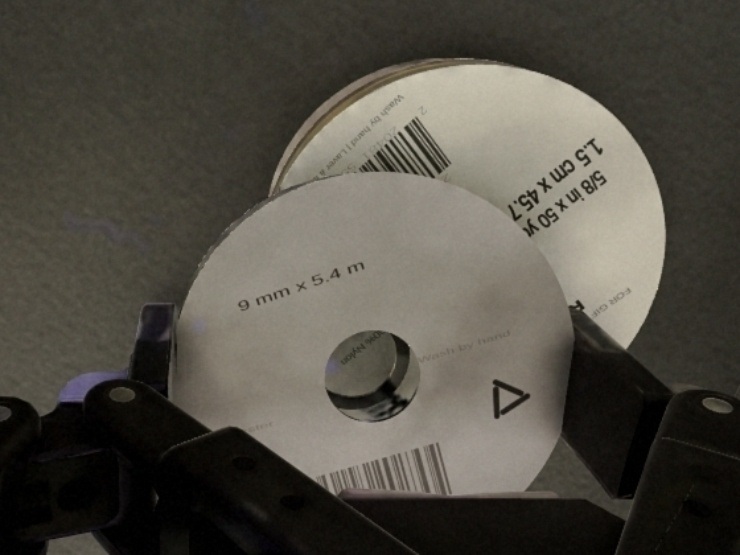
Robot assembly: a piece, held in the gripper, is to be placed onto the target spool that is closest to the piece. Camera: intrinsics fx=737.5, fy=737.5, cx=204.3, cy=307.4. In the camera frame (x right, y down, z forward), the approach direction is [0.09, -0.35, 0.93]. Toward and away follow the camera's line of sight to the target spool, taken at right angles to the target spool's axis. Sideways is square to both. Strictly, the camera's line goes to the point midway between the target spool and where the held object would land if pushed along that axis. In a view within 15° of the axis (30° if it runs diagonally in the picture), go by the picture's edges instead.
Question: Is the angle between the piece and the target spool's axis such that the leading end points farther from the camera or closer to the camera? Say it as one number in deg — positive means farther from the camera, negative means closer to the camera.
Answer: 6

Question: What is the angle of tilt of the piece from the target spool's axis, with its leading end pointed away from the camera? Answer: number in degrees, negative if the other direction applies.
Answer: 6

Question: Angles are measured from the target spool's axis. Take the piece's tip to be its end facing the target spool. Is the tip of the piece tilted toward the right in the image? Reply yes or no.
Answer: no

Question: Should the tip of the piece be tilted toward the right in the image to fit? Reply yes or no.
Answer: yes
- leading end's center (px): [353, 355]
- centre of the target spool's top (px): [456, 271]
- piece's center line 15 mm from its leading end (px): [366, 373]
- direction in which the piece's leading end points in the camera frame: [0.00, -0.19, 0.98]
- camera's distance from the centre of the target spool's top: 19.7 cm
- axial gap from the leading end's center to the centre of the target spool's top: 25 mm
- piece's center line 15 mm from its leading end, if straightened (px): [360, 384]
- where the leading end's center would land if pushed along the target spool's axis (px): [343, 315]
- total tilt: 10 degrees
